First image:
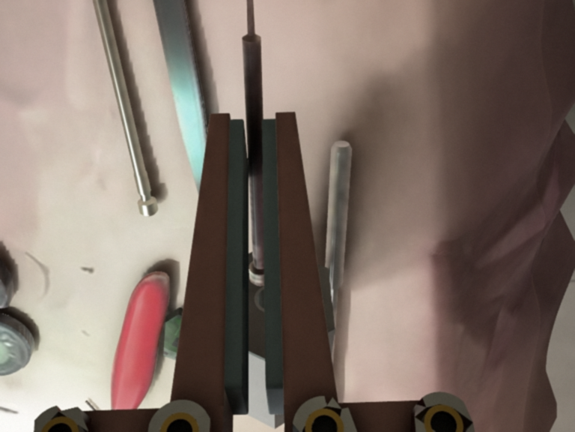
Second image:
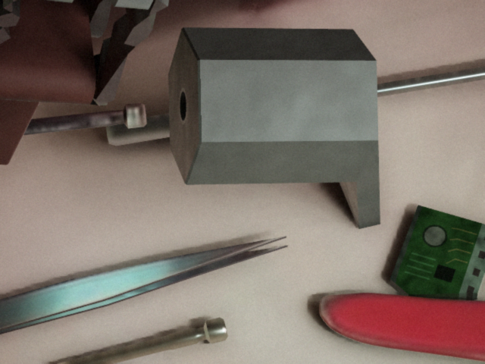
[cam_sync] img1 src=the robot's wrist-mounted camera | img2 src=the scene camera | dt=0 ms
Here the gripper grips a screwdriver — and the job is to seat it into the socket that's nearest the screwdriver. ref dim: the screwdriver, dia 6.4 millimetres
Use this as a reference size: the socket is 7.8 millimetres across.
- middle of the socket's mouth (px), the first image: (270,298)
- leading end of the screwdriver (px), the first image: (260,279)
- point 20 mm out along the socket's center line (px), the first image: (269,259)
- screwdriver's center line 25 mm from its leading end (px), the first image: (258,210)
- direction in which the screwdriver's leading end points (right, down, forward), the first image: [0.00, 0.77, 0.63]
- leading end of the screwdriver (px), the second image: (145,114)
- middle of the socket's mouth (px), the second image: (183,106)
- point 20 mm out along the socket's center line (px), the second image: (108,106)
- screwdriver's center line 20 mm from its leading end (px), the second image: (69,122)
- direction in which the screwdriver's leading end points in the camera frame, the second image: [0.99, -0.11, 0.09]
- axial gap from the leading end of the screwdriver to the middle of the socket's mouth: 10.5 mm
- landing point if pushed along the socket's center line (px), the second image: (184,114)
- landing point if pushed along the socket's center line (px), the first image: (261,299)
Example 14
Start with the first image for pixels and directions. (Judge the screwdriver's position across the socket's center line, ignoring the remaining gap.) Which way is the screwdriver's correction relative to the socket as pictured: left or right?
Right
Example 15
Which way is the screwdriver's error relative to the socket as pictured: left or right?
Left
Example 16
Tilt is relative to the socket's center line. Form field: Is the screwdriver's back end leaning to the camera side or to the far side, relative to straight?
The back end leans 11° to the far side.
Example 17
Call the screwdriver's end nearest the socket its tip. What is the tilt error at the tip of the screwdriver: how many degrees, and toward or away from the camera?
11° toward the camera
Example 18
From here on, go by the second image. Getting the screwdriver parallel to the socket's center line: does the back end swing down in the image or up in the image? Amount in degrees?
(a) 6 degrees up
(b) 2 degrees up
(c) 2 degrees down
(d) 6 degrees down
a
